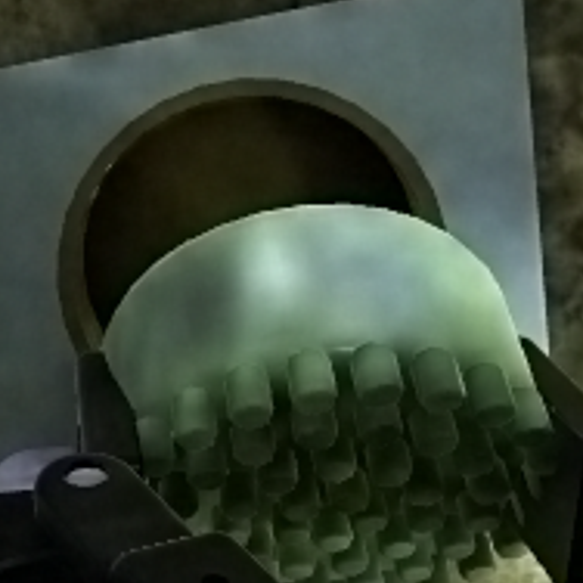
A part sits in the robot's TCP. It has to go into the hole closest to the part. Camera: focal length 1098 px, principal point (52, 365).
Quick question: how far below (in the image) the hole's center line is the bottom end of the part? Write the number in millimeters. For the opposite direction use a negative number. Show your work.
Leading end at (292, 335), hole at (247, 277)
Gap along the axis ≈ 22.8 mm
Pushed straight in, it lands at (285, 301)
Its miss has a component of 23.1 px down in the image
Scale that way ≈ 5.56 px/mm
Offset = 23.1 / 5.56 = 4.2 mm
Answer: 4.2
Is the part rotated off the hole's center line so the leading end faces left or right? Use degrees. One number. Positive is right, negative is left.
-8
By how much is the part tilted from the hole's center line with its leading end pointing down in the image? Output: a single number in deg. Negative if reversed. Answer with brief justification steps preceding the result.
Leading end at (292, 335)
30 mm back along its center line: (324, 499)
If it were straight, that would be at (306, 395)
The difference has a component of 117.4 px down in the image
At about 6.93 px/mm, that's 117.4 / 6.93 = 16.9 mm
Its tail end leans asin(16.9 / 30) = 34° that way, so its leading end points up in the image
Answer: -34
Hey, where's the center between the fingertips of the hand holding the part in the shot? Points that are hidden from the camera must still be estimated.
(292, 393)
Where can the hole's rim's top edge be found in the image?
(257, 95)
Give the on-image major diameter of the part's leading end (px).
383
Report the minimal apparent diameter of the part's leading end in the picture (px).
237
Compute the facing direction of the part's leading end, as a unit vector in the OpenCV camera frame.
[-0.01, -0.78, 0.63]
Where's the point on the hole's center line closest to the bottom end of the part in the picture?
(250, 307)
